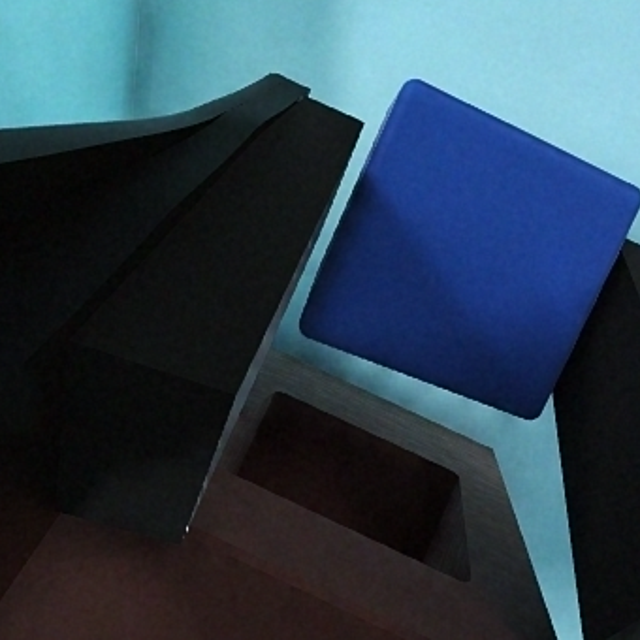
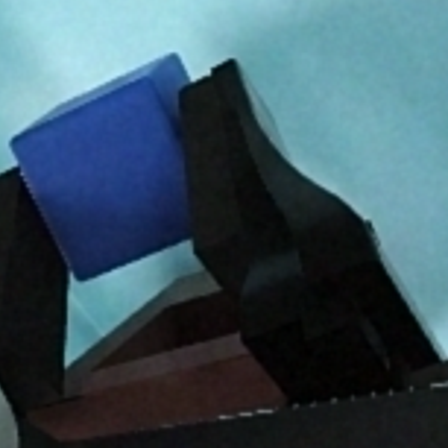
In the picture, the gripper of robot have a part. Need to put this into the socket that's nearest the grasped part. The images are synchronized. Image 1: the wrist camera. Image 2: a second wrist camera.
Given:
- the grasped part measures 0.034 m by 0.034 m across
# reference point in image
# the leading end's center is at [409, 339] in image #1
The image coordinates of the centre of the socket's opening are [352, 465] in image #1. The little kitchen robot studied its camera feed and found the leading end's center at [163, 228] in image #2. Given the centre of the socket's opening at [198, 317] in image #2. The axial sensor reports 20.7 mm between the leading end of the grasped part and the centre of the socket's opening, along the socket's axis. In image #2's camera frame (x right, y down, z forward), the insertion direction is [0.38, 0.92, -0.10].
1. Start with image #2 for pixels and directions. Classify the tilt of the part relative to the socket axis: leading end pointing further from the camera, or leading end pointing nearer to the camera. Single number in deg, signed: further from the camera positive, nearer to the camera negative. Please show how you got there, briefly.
If it were straight, the part would be seen about 84° from end-on
It's seen about 76° from end-on
Its rear end leans 84 - 76 = 8° nearer to the camera, so its leading end points further from the camera
=> 8
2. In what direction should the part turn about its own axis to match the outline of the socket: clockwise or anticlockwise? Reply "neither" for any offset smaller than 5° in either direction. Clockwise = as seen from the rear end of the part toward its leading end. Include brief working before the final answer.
Across its leading end, its midline runs from [97, 255] to [231, 200]
Matched to the socket, that would run from [103, 248] to [227, 207]
So it's rolled about 13° anticlockwise
=> clockwise
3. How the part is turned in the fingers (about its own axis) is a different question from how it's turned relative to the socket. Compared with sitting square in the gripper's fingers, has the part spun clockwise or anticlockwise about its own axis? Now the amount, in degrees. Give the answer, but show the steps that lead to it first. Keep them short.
Across its leading end, its midline runs from [97, 255] to [231, 200]
Square in the fingers, that would run from [97, 255] to [231, 200]
So it's rolled about 0°
=> 0°
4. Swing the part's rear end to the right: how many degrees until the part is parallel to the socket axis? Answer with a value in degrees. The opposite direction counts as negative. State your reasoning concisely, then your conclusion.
Leading end at [163, 228]
30 mm back along its center line: [104, 108]
If it were straight, that would be at [113, 103]
The difference has a component of 10.3 px to the left
At about 4.48 px/mm, that's 10.3 / 4.48 = 2.3 mm
Its rear end leans asin(2.3 / 30) = 4° that way, so its leading end points to the right
=> 4
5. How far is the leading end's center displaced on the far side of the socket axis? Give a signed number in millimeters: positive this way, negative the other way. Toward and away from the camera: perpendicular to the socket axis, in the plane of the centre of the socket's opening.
-0.1
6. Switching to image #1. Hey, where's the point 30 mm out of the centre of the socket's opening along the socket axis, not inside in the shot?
[433, 285]
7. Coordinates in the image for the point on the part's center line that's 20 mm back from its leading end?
[462, 222]
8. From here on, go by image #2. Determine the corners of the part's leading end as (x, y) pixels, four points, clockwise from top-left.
[115, 228], [239, 176], [222, 228], [76, 287]
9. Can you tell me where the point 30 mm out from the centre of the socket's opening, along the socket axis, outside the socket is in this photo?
[147, 189]
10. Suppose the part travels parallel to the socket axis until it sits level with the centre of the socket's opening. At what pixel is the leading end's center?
[198, 317]
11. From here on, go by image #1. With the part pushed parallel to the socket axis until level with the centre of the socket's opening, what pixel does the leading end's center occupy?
[352, 465]
